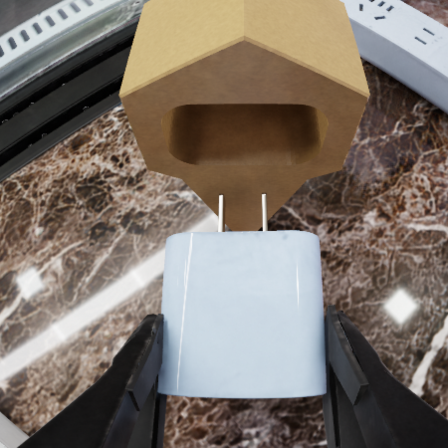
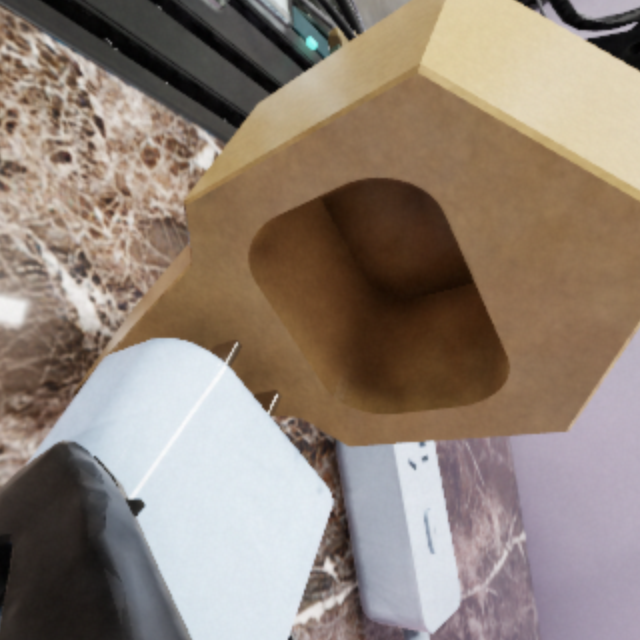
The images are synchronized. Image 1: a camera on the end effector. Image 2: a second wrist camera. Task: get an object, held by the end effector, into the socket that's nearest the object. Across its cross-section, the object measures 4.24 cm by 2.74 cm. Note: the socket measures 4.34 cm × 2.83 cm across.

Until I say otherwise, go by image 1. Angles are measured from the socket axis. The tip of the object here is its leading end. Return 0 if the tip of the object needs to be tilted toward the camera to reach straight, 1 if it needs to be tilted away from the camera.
1

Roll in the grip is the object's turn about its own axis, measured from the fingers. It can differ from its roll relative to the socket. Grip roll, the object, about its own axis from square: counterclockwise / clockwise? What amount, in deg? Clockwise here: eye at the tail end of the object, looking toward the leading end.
Counterclockwise, 4°

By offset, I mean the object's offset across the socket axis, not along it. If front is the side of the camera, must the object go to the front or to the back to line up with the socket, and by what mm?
To the front, 21 mm.

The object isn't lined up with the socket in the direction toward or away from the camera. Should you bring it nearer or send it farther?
Nearer

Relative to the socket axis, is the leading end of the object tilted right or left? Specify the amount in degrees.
0°

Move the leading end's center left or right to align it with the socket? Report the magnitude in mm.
0 mm

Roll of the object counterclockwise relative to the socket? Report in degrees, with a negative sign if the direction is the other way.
3
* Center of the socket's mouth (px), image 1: [244, 137]
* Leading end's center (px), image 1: [243, 196]
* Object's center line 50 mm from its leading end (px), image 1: [242, 366]
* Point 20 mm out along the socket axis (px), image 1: [244, 205]
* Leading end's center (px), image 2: [247, 370]
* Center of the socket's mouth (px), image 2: [373, 317]
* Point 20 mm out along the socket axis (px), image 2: [343, 411]
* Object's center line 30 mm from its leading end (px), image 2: [175, 510]
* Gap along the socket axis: 7 mm
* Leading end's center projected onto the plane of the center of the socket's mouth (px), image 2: [260, 343]
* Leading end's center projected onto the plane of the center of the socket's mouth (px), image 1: [243, 176]
